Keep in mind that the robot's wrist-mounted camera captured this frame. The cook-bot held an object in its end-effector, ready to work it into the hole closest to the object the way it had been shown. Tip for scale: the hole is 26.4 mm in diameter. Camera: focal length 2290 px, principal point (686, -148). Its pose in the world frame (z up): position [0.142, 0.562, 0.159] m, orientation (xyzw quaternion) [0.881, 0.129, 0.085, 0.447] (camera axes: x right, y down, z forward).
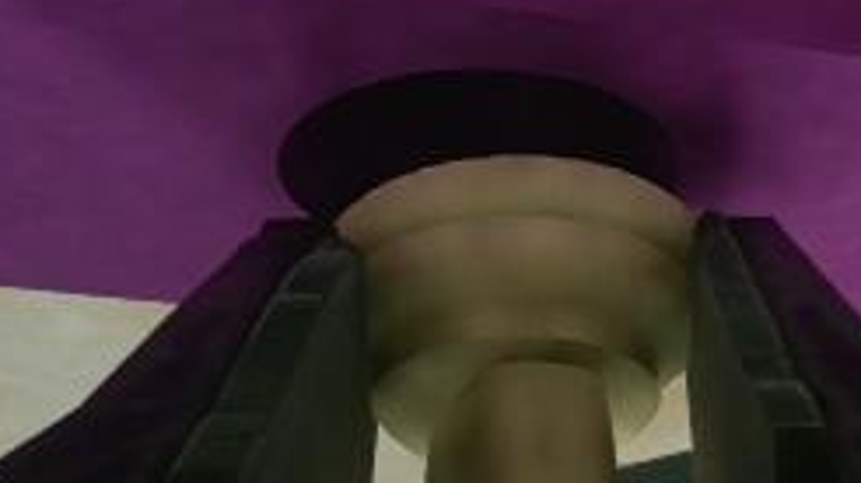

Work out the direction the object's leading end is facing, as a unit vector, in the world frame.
[0.00, -0.05, -1.00]
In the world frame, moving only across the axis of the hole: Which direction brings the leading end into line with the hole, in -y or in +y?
+y
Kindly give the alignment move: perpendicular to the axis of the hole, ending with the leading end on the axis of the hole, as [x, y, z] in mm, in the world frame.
[-2.7, 1.0, 0.0]
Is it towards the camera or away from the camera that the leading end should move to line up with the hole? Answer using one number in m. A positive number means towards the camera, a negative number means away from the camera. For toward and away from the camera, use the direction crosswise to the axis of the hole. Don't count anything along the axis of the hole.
0.002
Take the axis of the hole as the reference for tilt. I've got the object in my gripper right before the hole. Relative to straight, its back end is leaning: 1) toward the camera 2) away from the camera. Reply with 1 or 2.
1
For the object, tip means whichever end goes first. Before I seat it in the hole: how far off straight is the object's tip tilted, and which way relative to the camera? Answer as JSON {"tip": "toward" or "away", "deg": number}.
{"tip": "away", "deg": 3}
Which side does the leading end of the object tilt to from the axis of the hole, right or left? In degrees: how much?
1 degree left
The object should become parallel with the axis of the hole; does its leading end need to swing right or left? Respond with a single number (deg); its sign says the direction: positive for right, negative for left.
1
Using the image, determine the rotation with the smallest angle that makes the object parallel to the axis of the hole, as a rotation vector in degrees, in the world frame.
[3, 0, 0]
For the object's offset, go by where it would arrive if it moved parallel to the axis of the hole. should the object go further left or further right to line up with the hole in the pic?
further left
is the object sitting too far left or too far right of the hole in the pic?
too far right
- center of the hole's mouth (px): (480, 171)
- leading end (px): (516, 251)
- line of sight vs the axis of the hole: 62 degrees
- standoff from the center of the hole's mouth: 0.005 m
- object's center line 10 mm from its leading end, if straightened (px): (515, 397)
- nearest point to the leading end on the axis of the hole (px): (479, 240)
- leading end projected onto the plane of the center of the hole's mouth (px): (517, 183)
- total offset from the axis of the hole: 0.003 m
